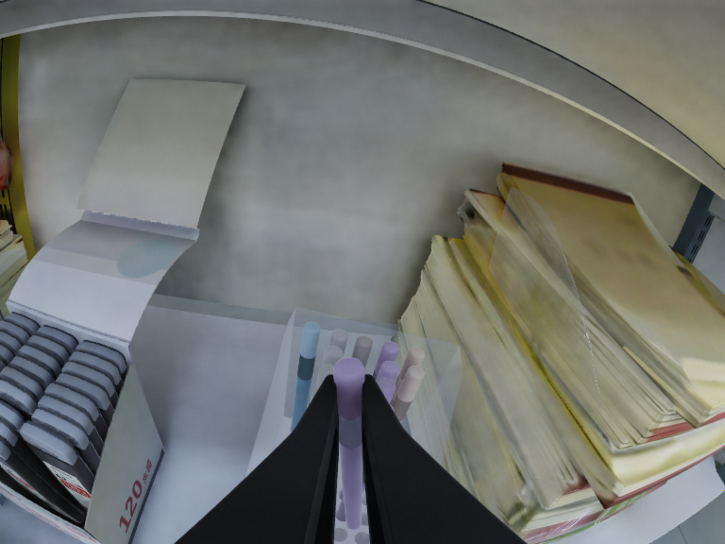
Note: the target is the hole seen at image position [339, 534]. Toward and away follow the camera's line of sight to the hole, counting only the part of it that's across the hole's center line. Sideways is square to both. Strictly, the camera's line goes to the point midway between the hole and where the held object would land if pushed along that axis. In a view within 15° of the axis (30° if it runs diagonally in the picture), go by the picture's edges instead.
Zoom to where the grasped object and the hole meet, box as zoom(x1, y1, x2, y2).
zoom(310, 444, 410, 544)
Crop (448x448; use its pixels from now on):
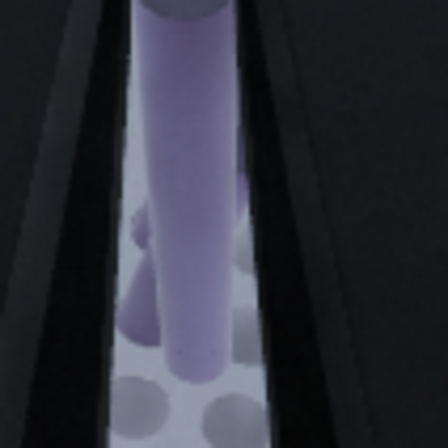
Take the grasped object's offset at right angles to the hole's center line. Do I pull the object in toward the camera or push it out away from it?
Pull it in toward the camera, 7.1 mm.
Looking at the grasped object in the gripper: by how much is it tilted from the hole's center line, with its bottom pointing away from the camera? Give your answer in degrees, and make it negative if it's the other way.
+6
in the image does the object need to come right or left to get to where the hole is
left
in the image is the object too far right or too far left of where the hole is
too far right
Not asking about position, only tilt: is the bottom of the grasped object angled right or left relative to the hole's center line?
right
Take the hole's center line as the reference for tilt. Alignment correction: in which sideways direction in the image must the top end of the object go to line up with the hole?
Right
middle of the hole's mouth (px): x=134, y=405
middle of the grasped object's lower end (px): x=197, y=356
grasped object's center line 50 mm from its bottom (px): x=192, y=211
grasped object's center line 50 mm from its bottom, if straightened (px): x=290, y=205
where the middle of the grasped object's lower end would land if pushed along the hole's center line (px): x=184, y=377
